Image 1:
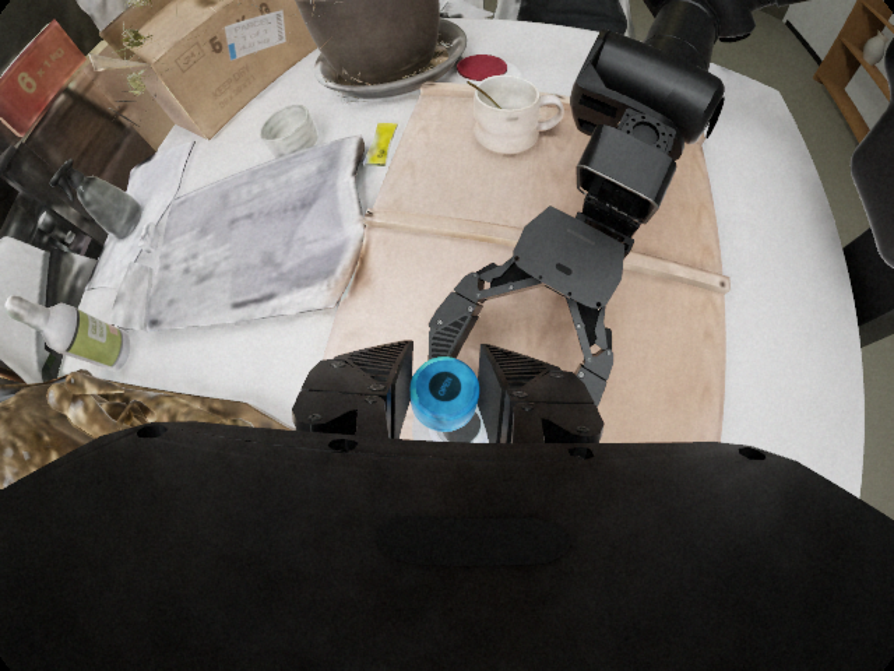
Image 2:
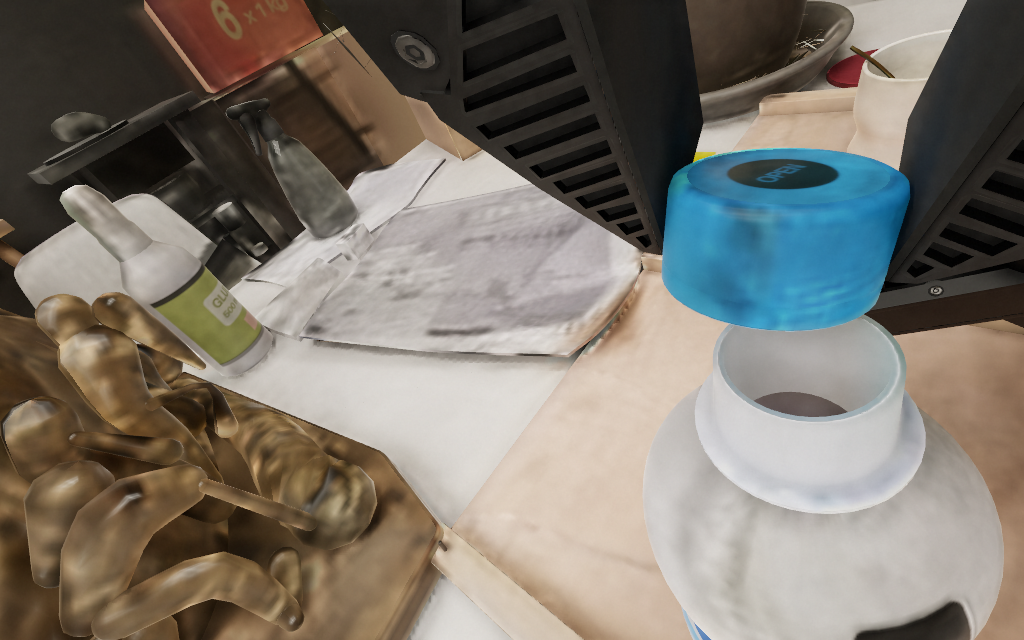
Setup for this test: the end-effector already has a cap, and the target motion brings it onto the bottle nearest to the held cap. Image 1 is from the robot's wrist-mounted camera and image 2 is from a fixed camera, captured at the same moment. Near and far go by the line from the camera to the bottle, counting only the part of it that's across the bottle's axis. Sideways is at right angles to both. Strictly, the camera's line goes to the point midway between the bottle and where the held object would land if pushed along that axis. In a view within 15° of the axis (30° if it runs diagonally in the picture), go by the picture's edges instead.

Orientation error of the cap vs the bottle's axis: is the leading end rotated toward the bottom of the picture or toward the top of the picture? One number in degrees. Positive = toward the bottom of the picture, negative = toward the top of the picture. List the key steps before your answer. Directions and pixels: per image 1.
Leading end at (443, 400)
10 mm back along its center line: (444, 392)
If it were straight, that would be at (441, 397)
The difference has a component of 5.4 px toward the top of the picture
At about 2.22 px/mm, that's 5.4 / 2.22 = 2.4 mm
Its tail end leans asin(2.4 / 10) = 14° that way, so its leading end points toward the bottom of the picture
So: 14

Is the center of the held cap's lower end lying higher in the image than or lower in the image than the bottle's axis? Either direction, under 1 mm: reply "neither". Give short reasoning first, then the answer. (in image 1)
Leading end at (443, 400), bottle at (458, 423)
Gap along the axis ≈ 6.8 mm
Pushed straight on, it lands at (445, 402)
Its miss has a component of 20.7 px toward the top of the picture
Scale that way ≈ 2.04 px/mm
Offset = 20.7 / 2.04 = 10.1 mm
So: Higher

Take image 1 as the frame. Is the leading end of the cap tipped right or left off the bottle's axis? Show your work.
Leading end at (443, 400)
10 mm back along its center line: (444, 392)
If it were straight, that would be at (441, 397)
The difference has a component of 3.0 px right
At about 2.24 px/mm, that's 3.0 / 2.24 = 1.3 mm
Its tail end leans asin(1.3 / 10) = 7° that way, so its leading end points left
So: Left
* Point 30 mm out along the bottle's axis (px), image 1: (453, 418)
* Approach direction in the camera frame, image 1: [0.10, 0.29, 0.95]
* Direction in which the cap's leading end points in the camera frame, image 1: [-0.04, 0.52, 0.85]
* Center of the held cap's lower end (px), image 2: (761, 278)
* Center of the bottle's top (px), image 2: (801, 356)
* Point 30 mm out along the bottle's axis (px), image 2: (809, 183)
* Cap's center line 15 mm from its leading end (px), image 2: (778, 186)
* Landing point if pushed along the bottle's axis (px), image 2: (761, 307)

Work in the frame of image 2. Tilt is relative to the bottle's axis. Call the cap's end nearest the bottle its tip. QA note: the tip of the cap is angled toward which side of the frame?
Left

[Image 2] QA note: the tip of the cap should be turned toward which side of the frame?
Right
